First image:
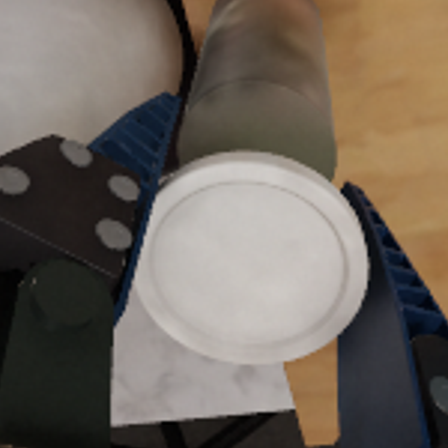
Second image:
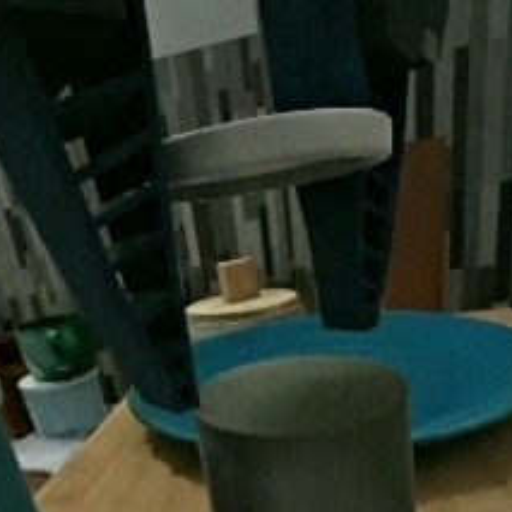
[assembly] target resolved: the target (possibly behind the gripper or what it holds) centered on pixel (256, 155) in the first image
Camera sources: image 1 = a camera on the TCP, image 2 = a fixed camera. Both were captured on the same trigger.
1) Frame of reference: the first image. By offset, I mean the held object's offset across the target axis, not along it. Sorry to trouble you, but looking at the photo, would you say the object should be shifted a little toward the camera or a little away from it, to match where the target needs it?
away

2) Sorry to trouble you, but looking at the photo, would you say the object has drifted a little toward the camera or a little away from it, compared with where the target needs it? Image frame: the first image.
toward

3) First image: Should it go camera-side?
No.
